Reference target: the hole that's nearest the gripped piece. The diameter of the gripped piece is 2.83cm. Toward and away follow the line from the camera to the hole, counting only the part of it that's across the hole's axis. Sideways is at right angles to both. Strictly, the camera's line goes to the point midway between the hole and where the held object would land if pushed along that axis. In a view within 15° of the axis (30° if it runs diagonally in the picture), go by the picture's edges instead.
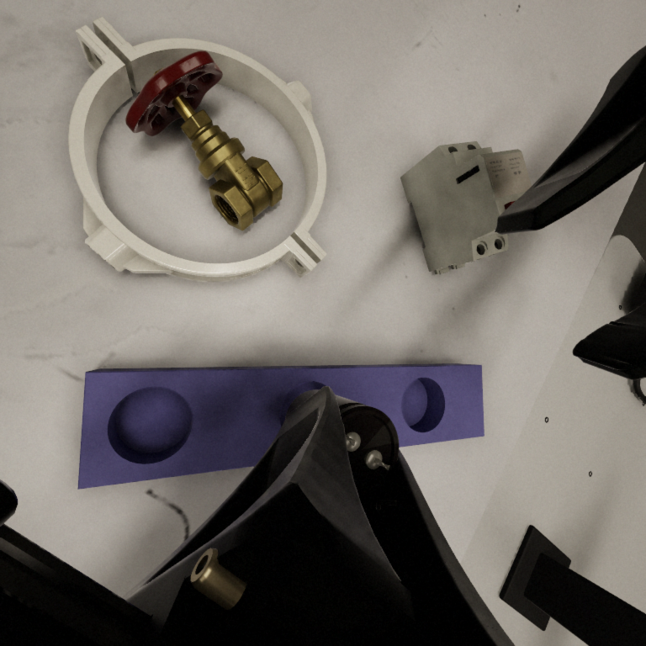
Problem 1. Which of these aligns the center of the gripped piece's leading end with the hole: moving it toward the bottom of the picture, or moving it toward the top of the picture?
Up

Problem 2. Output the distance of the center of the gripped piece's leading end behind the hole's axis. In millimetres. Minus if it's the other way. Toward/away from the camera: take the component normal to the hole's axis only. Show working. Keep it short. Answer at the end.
Leading end at [313, 420], hole at [310, 413]
Gap along the axis ≈ 15.1 mm
Pushed straight in, it lands at [303, 414]
Its miss has a component of 5.8 px toward the viewer
Scale that way ≈ 1.81 px/mm
Offset = 5.8 / 1.81 = 3.2 mm
Answer: -3.2

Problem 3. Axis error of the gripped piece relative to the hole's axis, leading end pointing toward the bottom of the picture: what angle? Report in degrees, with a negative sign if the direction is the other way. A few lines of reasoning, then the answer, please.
Leading end at [313, 420]
50 mm back along its center line: [364, 451]
If it were straight, that would be at [368, 450]
The difference has a component of 2.4 px toward the bottom of the picture
At about 3.22 px/mm, that's 2.4 / 3.22 = 0.7 mm
Its tail end leans asin(0.7 / 50) = 1° that way, so its leading end points toward the top of the picture
Answer: -1

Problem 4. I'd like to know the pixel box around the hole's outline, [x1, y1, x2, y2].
[279, 381, 338, 445]

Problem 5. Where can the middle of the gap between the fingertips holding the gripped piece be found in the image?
[347, 435]

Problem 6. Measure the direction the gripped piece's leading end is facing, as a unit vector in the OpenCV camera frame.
[-0.36, 0.08, 0.93]

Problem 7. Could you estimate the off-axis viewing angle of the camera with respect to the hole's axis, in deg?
23°
